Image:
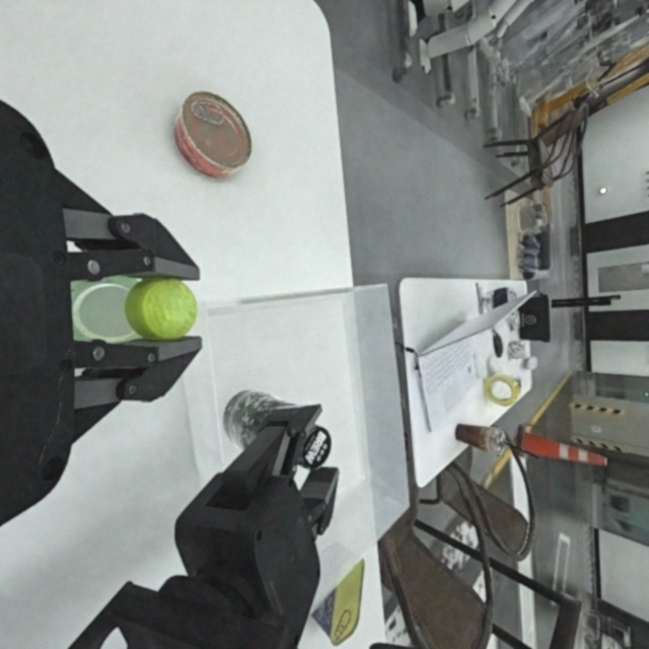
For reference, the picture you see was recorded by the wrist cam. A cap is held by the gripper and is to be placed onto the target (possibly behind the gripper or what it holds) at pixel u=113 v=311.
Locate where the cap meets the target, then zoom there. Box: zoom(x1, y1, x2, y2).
zoom(50, 200, 240, 390)
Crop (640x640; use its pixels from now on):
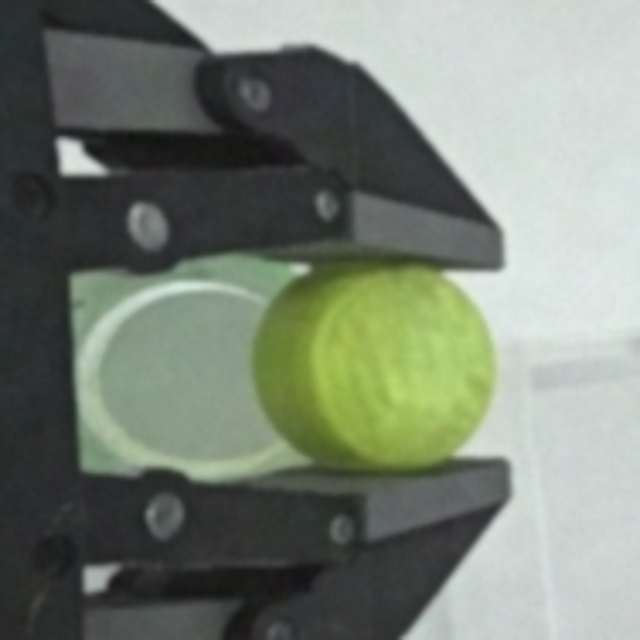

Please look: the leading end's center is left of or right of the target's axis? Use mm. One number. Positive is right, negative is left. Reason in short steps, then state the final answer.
Leading end at (361, 366), target at (214, 375)
Gap along the axis ≈ 18.2 mm
Pushed straight on, it lands at (333, 373)
Its miss has a component of 118.3 px right
Scale that way ≈ 7.65 px/mm
Offset = 118.3 / 7.65 = 15.5 mm
=> +15.5

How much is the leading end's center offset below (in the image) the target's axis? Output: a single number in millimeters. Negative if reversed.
-1.0

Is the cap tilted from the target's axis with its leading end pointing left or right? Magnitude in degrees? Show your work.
Leading end at (361, 366)
10 mm back along its center line: (406, 366)
If it were straight, that would be at (379, 362)
The difference has a component of 27.6 px right
At about 7.87 px/mm, that's 27.6 / 7.87 = 3.5 mm
Its rear end leans asin(3.5 / 10) = 20° that way, so its leading end points left
=> Left, 20°

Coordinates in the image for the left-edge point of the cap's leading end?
(249, 359)
